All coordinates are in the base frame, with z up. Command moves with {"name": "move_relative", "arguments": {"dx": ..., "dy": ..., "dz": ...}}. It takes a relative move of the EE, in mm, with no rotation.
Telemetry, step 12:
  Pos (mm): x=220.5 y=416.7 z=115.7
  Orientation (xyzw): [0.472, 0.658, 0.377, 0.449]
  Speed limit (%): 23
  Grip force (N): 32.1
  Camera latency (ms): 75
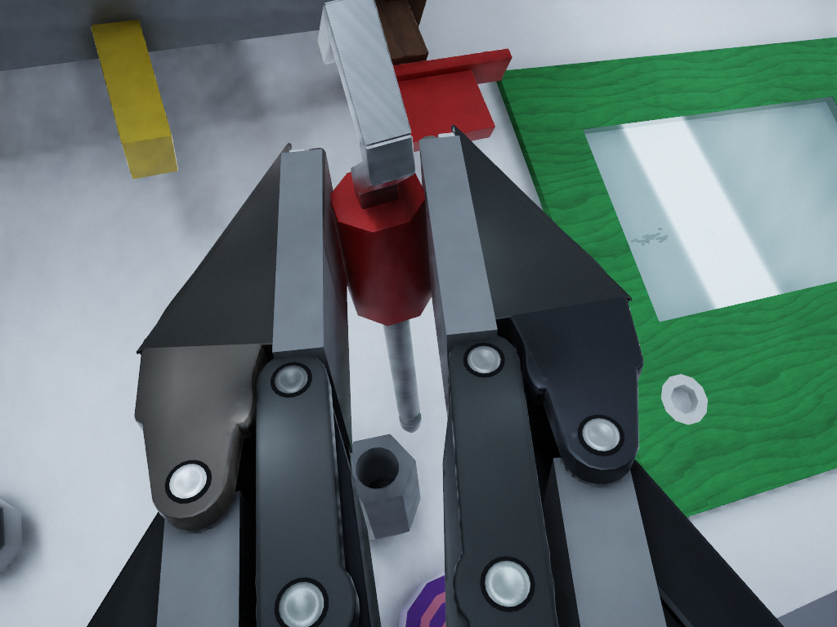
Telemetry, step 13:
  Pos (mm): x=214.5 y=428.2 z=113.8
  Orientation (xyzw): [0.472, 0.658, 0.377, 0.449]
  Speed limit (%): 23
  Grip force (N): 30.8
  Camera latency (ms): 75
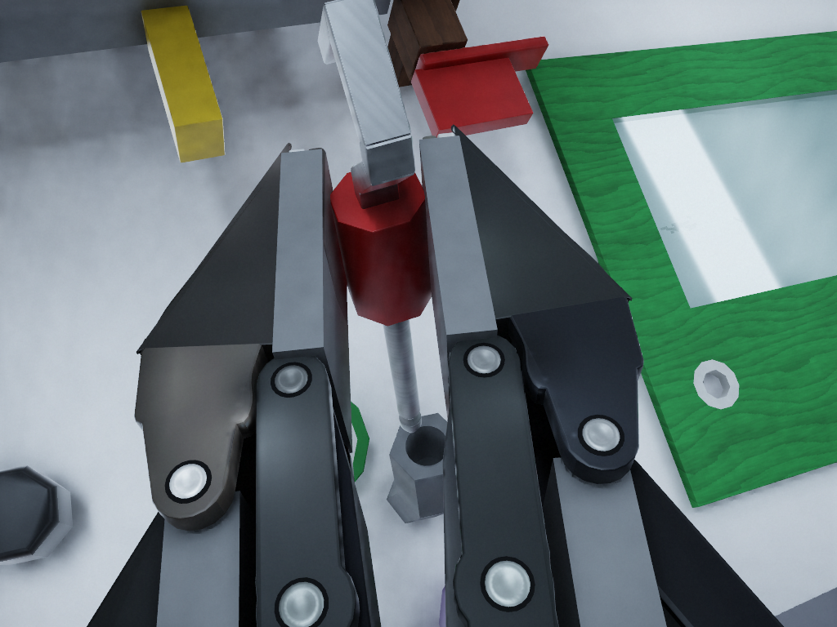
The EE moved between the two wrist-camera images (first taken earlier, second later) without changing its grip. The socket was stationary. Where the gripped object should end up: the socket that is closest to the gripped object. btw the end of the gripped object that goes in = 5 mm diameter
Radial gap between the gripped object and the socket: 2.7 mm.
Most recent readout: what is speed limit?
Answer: 23%
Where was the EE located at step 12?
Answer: x=220.5 y=416.7 z=115.7
